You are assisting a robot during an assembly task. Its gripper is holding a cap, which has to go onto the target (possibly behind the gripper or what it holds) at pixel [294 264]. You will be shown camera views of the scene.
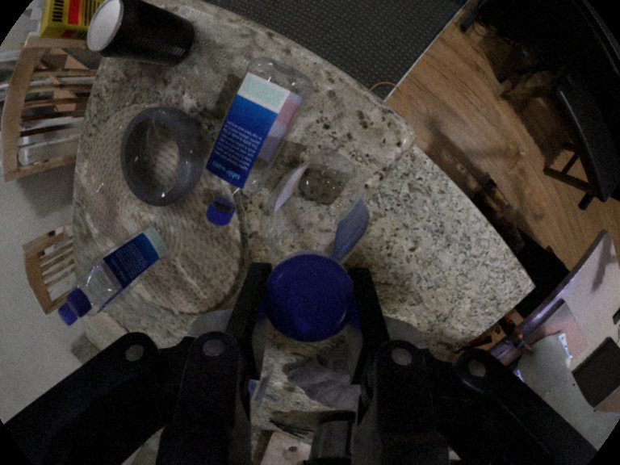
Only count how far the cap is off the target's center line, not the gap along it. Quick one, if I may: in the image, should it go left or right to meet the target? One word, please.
left
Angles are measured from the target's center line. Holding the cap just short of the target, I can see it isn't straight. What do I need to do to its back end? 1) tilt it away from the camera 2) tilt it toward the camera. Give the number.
1
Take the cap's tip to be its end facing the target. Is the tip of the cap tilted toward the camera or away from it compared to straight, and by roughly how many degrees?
Away from the camera, 25.7°
